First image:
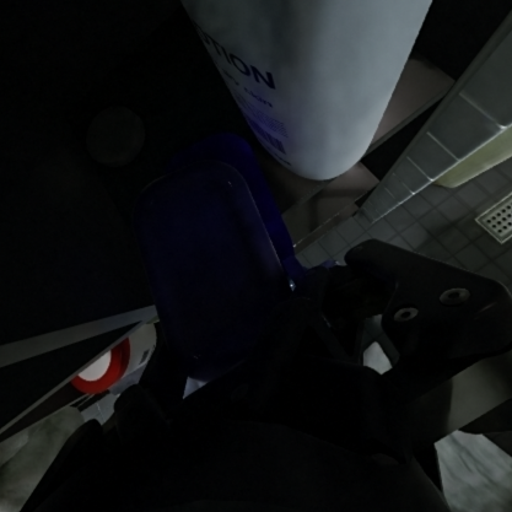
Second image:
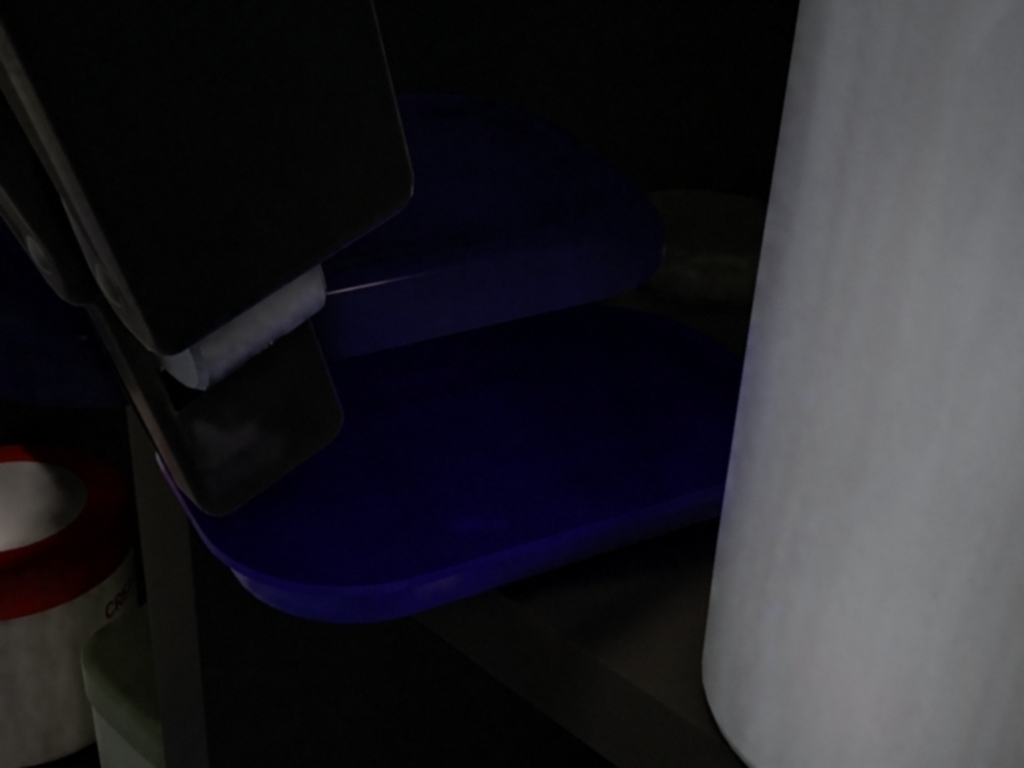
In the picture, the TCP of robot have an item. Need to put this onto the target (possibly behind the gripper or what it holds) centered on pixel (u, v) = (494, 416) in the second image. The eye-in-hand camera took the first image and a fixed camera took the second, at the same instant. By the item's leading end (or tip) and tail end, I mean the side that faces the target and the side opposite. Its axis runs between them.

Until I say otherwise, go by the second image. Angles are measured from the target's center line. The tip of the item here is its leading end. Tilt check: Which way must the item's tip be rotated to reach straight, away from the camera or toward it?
The tip must be rotated 6° toward the camera.
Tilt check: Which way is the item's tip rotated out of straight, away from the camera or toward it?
The tip is rotated 6° away from the camera.
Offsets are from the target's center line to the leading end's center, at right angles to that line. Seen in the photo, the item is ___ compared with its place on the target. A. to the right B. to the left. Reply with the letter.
B
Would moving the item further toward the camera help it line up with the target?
No
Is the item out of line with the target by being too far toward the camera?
Yes
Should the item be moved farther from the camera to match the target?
Yes
